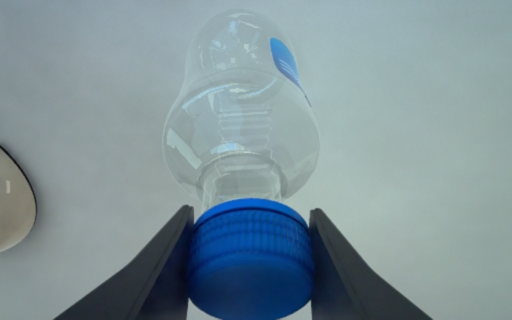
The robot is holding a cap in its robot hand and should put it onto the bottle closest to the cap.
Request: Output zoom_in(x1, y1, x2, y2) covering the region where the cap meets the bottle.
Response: zoom_in(80, 60, 340, 320)
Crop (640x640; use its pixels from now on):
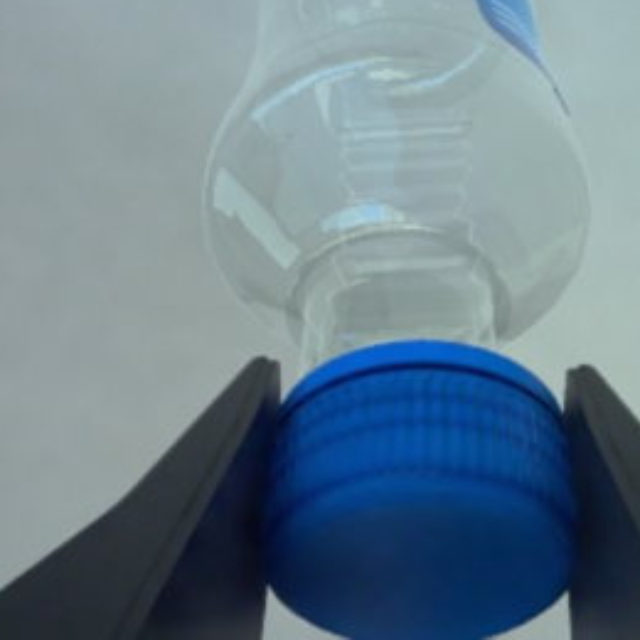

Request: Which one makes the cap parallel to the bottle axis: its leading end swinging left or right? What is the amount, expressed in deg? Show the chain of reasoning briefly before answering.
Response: Leading end at [419, 438]
10 mm back along its center line: [420, 519]
If it were straight, that would be at [421, 516]
The difference has a component of 0.8 px left
At about 9.85 px/mm, that's 0.8 / 9.85 = 0.1 mm
Its back end leans asin(0.1 / 10) = 1° that way, so its leading end points right
Answer: left, 1 degree

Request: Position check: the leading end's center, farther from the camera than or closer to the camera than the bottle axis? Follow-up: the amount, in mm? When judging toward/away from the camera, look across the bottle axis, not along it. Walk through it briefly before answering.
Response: Leading end at [419, 438], bottle at [398, 402]
Gap along the axis ≈ 13.6 mm
Pushed straight on, it lands at [417, 351]
Its miss has a component of 50.9 px closer to the camera
Scale that way ≈ 5.52 px/mm
Offset = 50.9 / 5.52 = 9.2 mm
Answer: closer, 9.2 mm

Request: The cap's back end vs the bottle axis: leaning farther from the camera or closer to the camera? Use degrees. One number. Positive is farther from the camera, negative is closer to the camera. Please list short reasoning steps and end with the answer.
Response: Leading end at [419, 438]
10 mm back along its center line: [420, 519]
If it were straight, that would be at [421, 516]
The difference has a component of 2.7 px farther from the camera
At about 5.88 px/mm, that's 2.7 / 5.88 = 0.5 mm
Its back end leans asin(0.5 / 10) = 3° that way, so its leading end points closer to the camera
Answer: 3
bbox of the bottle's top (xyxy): [295, 326, 501, 467]
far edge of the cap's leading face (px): [419, 519]
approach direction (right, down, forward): [-0.03, -0.61, 0.79]
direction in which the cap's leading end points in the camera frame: [-0.02, -0.65, 0.76]
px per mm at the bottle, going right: 7.7
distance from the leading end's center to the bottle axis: 9.5 mm
